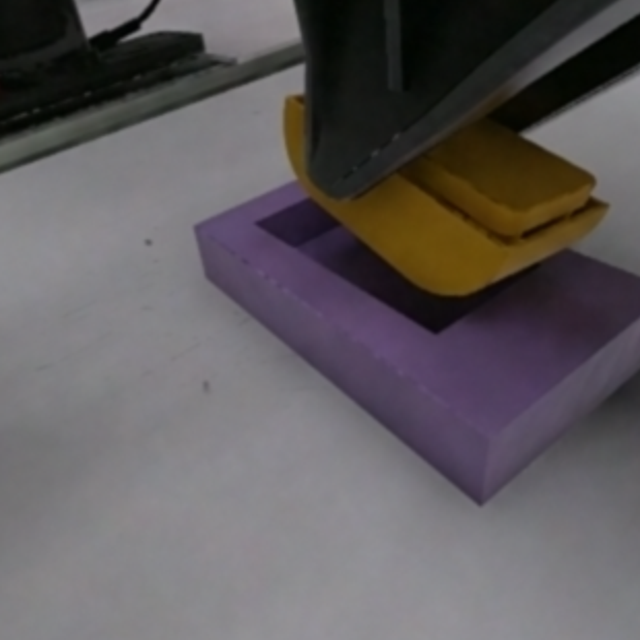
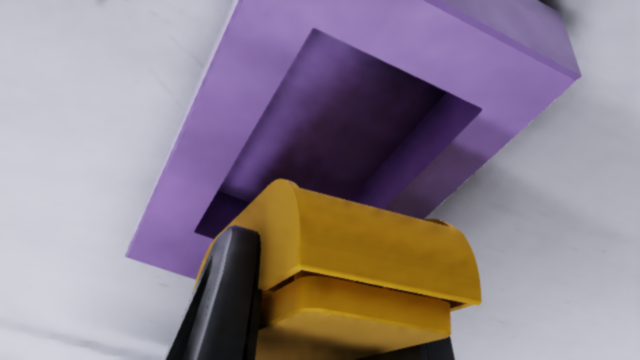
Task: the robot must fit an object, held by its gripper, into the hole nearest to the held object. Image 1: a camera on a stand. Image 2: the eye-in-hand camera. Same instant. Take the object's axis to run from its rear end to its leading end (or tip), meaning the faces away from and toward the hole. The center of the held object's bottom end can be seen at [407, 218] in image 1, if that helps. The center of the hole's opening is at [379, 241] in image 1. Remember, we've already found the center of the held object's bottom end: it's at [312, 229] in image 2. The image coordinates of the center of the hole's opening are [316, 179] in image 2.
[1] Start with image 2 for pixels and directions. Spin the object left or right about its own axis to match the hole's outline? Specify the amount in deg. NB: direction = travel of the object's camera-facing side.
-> 1° left

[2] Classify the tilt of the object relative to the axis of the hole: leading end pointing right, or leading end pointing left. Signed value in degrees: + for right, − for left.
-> -3

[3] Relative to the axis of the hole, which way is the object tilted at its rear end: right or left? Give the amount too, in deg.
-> 3° right

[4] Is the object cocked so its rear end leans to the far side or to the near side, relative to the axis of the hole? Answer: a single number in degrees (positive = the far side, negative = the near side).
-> 16

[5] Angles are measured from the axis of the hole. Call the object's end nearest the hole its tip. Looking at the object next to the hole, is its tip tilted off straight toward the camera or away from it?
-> Its tip is tilted off toward the camera.

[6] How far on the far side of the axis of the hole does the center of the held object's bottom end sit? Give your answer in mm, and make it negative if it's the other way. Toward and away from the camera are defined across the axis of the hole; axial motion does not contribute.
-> 7.0

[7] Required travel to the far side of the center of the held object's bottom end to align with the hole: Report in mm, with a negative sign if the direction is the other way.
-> -7.0
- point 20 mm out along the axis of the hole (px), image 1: [377, 166]
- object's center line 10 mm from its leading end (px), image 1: [420, 182]
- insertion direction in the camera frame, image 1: [0.15, 0.81, 0.56]
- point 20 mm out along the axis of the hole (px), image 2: [306, 261]
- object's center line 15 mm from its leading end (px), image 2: [307, 301]
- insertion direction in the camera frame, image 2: [0.09, -0.74, 0.66]
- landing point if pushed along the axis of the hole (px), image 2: [316, 201]
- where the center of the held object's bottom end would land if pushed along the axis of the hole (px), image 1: [407, 245]
